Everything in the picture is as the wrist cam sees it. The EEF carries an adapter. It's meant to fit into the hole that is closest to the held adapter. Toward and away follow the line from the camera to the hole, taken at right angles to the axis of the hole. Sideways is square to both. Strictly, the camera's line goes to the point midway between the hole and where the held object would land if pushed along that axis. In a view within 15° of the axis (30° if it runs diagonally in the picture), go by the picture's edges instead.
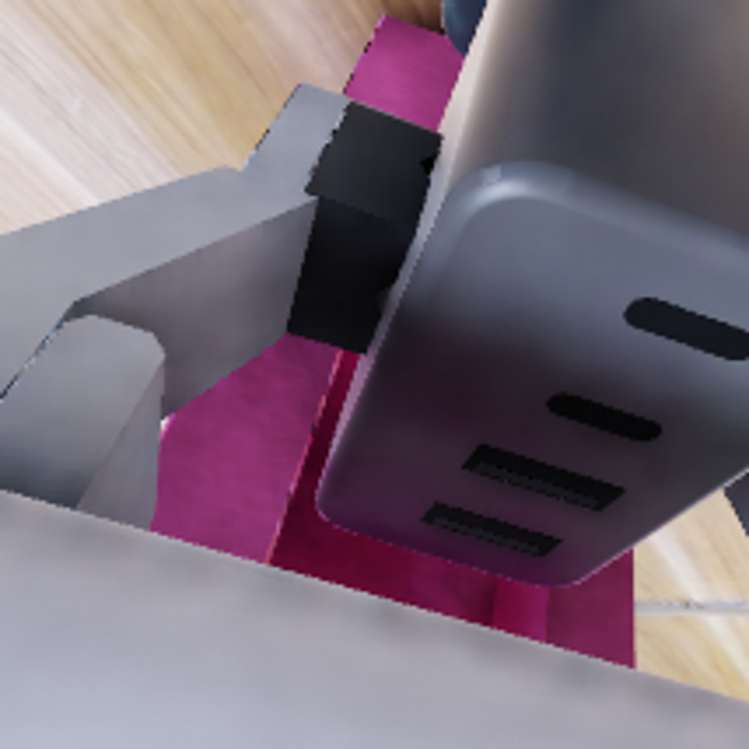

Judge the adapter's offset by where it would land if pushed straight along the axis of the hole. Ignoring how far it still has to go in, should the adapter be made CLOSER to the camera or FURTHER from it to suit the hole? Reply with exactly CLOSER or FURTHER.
CLOSER
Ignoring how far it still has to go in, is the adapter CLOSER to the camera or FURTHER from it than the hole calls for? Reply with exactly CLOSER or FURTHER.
FURTHER
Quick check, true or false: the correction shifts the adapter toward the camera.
True
